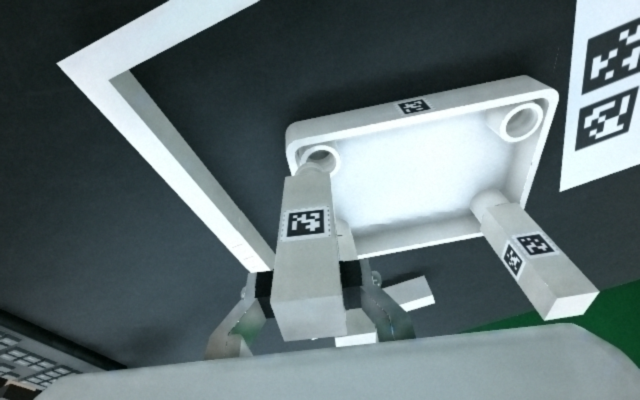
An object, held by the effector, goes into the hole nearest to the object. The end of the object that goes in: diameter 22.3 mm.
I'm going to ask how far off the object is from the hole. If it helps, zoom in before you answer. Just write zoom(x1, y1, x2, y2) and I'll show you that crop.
zoom(230, 130, 370, 270)
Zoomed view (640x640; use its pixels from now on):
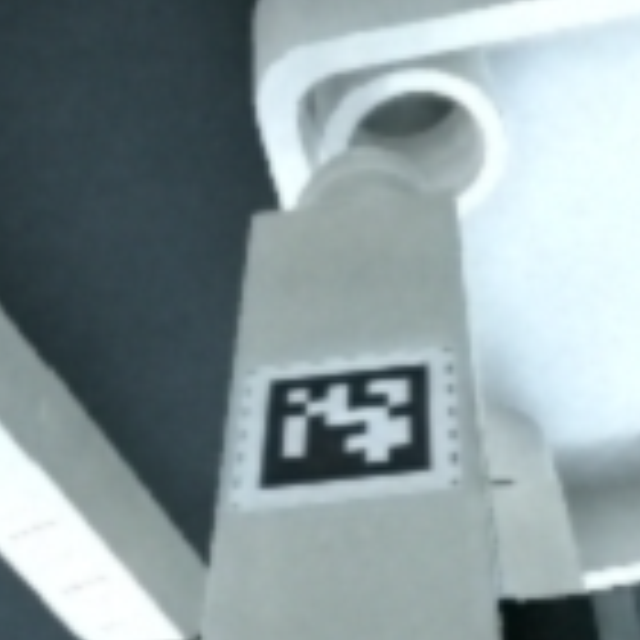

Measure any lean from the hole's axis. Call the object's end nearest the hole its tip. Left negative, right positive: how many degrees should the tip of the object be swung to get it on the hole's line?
-3.4°

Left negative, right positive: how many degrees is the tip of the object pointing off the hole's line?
3.4°

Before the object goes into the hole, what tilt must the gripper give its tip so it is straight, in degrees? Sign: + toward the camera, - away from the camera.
+3.3°

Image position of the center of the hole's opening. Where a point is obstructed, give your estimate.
[416, 153]

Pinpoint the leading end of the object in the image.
[367, 197]

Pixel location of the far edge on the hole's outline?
[424, 210]

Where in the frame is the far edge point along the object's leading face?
[375, 247]

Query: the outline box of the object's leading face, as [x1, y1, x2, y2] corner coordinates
[307, 144, 427, 247]

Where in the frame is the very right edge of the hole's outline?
[485, 143]

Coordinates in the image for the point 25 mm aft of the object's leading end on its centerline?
[368, 281]

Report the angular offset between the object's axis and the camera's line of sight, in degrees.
30.8°

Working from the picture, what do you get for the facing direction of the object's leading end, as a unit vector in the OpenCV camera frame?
[-0.03, -0.58, 0.81]

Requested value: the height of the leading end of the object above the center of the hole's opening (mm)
12.6 mm

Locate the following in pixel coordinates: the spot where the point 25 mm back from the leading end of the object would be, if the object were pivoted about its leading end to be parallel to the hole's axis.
[379, 287]

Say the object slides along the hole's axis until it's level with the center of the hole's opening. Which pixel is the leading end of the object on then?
[362, 157]
